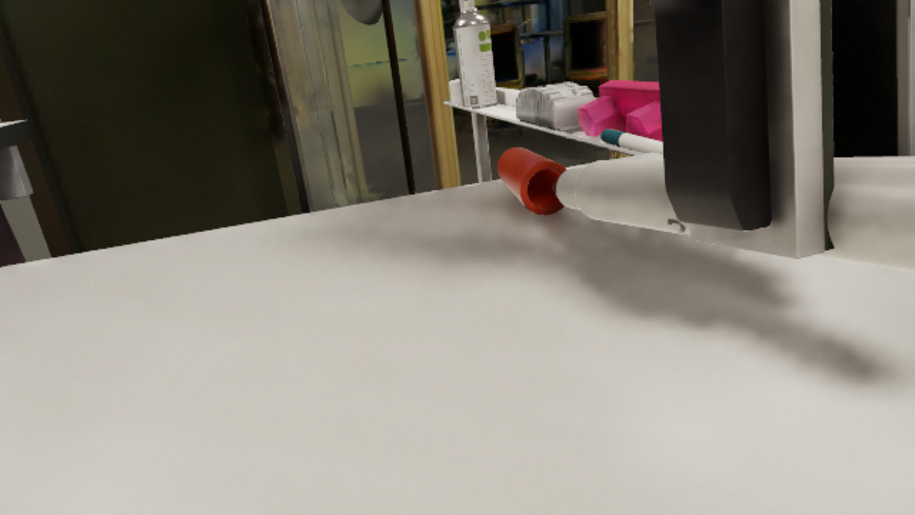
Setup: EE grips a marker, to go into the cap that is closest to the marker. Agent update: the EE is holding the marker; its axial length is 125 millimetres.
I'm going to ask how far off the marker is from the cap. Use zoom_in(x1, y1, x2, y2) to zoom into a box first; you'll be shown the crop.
zoom_in(470, 130, 620, 280)
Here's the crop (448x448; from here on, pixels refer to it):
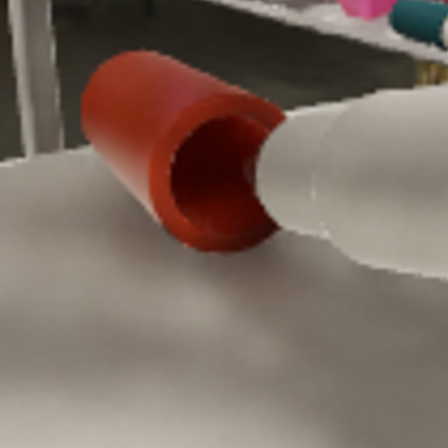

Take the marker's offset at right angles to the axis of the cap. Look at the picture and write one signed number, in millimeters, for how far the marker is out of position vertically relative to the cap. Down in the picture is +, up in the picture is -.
-1.3 mm

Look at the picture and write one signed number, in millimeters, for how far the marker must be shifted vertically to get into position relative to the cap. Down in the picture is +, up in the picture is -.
+1.3 mm

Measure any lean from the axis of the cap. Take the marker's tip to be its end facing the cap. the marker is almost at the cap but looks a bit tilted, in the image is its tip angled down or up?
its tip is angled down.

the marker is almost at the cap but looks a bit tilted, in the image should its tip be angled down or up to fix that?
its tip should be angled up.

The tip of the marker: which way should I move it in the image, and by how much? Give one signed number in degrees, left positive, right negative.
-9°
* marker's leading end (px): (247, 168)
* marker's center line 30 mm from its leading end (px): (414, 181)
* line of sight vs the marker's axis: 27 degrees
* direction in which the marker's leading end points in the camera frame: [-0.31, -0.15, 0.94]
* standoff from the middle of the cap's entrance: 2.8 mm
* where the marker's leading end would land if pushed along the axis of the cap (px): (238, 162)
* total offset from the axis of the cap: 1.6 mm
